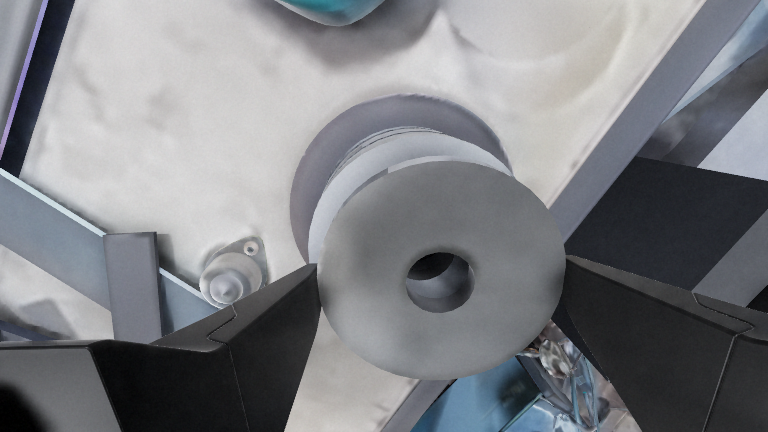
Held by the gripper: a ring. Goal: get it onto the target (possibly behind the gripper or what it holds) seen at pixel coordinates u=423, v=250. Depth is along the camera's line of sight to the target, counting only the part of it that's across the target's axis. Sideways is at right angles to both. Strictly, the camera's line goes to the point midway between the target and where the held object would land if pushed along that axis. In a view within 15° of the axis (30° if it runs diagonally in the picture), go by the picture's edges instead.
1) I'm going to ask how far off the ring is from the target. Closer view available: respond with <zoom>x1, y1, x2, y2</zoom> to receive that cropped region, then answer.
<zoom>190, 12, 610, 432</zoom>
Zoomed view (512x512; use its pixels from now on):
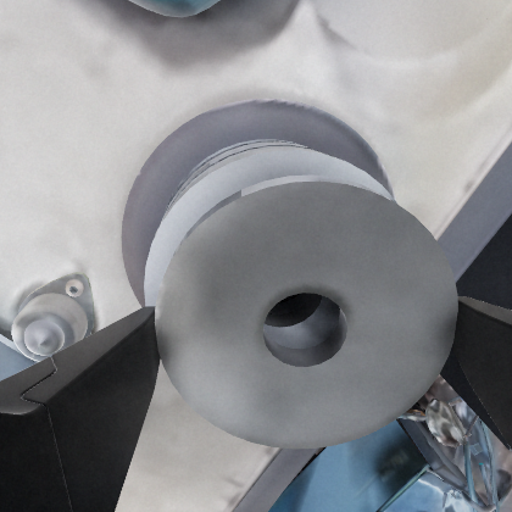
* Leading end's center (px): [300, 315]
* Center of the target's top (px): [284, 291]
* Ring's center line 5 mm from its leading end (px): [303, 324]
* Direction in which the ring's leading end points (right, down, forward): [0.01, -0.33, 0.94]
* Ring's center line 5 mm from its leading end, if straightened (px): [304, 324]
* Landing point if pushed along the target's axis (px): [297, 308]
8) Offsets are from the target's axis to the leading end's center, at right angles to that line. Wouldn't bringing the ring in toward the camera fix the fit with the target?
Yes
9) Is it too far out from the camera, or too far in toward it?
Too far out from the camera, 6 mm.
